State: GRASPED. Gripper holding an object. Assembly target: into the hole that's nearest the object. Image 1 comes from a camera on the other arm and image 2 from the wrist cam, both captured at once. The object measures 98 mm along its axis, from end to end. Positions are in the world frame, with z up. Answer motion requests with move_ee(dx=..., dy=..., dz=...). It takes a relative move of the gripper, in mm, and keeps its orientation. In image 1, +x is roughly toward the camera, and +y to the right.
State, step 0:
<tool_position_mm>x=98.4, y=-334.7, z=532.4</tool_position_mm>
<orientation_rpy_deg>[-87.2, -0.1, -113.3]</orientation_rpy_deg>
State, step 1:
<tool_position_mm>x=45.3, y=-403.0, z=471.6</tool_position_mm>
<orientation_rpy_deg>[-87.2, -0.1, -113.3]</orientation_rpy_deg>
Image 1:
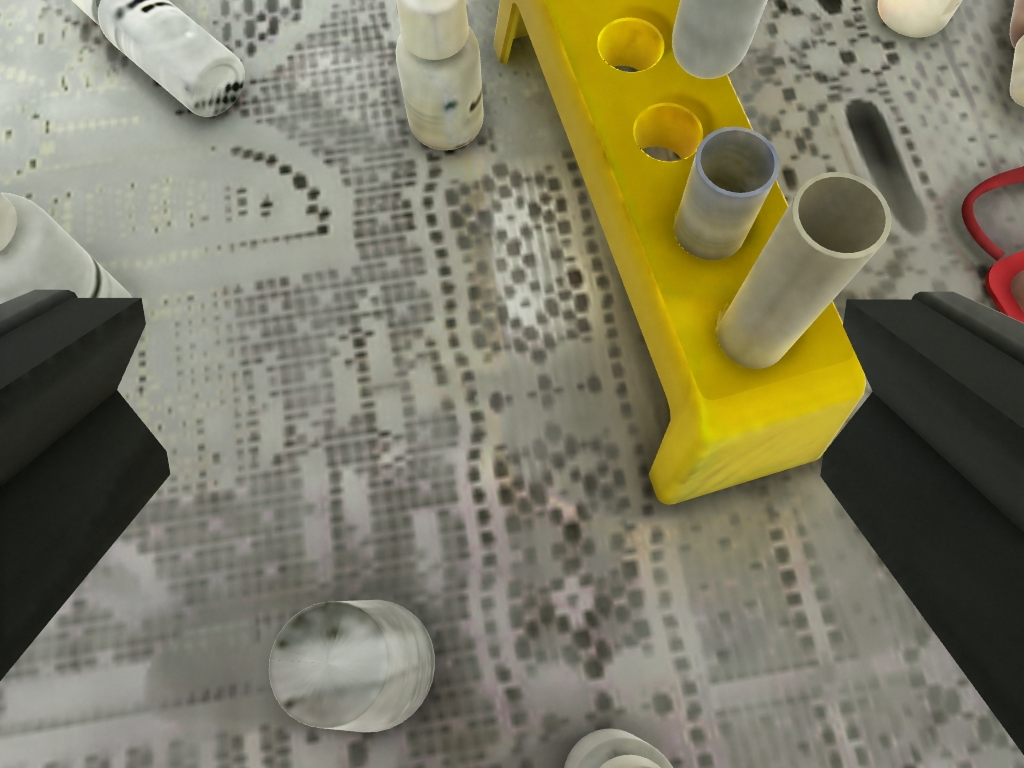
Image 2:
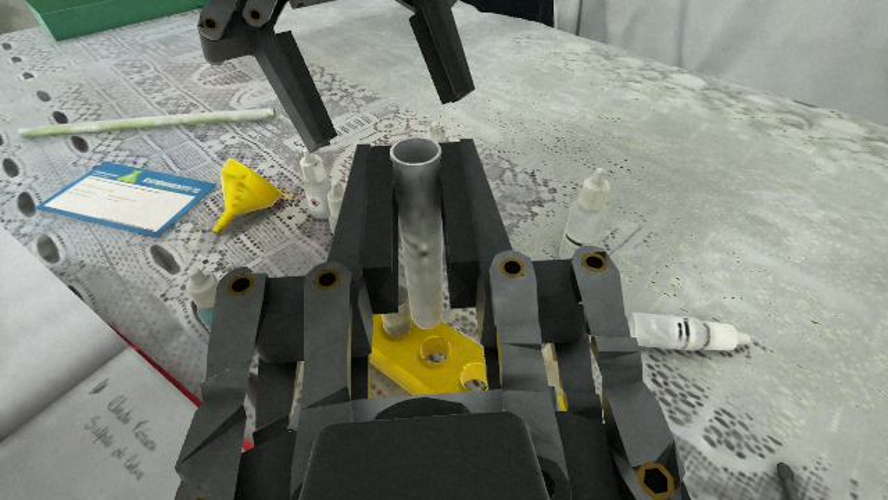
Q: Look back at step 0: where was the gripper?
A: x=98.4, y=-334.7, z=532.4
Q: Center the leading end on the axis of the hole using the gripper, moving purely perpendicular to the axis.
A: move_ee(dx=-1.3, dy=-3.0, dz=0.0)
